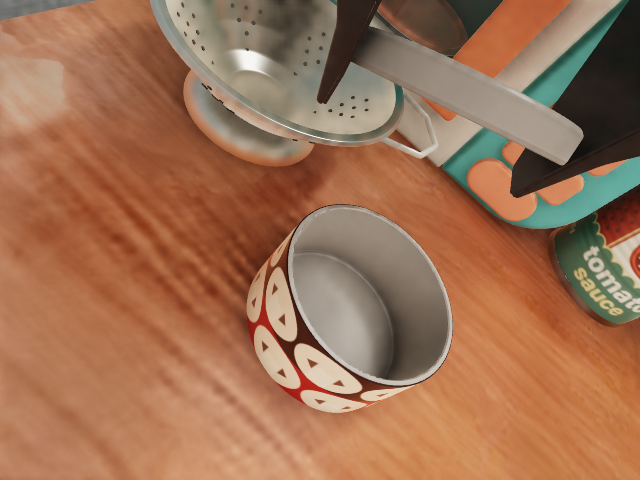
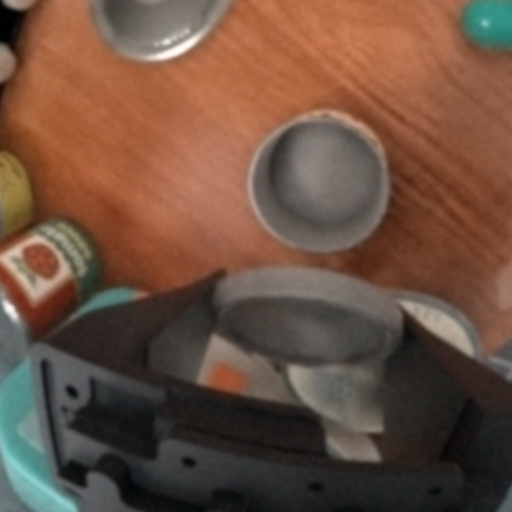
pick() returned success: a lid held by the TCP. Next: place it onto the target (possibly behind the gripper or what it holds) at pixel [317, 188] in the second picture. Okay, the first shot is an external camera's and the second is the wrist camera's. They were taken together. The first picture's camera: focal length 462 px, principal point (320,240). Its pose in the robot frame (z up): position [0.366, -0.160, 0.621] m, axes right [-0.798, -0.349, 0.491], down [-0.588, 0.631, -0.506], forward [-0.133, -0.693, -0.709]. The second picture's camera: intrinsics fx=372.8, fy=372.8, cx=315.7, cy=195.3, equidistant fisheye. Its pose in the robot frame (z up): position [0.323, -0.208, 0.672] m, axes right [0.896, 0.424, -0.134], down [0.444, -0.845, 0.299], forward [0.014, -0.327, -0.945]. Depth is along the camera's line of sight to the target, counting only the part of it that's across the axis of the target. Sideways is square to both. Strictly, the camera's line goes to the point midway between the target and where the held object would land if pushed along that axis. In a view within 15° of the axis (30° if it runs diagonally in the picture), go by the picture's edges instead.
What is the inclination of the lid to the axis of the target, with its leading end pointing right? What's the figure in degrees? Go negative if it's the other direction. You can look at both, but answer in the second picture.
-8
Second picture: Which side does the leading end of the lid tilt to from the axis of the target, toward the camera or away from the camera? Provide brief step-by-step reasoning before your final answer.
If it were straight, the lid would be seen about 37° from end-on
It's seen about 65° from end-on
Its back end leans 65 - 37 = 28° away from the camera, so its leading end points toward the camera
So: Toward
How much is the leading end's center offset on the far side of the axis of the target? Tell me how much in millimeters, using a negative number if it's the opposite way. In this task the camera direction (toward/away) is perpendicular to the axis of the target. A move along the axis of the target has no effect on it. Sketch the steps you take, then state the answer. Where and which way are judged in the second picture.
The second picture: leading end at (307,316), target at (317,188)
The first picture: leading end at (451,111), target at (376,286)
Let g be the gap along the axis, d the offset away from the second picture's camera, and s the offset to the right in the second picture
s ≈ 11.9 mm
In the second picture it looks 42.5 mm out along the axis: 0.31 g + 0.94 d - 0.11 s = 42.5
In the first picture it looks 47.1 mm out along the axis: 0.72 g + 0.59 d - 0.36 s = 47.1
Solving: g = 45.5 mm, d = 31.6 mm
So: 31.6
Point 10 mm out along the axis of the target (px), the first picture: (395,271)
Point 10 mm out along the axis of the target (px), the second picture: (314,195)
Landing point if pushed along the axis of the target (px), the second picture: (322,258)
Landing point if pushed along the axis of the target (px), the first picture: (362,201)
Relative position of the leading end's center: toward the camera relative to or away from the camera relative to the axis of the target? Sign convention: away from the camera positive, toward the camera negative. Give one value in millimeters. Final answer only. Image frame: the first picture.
23.5
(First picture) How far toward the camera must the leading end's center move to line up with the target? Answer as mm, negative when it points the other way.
23.5
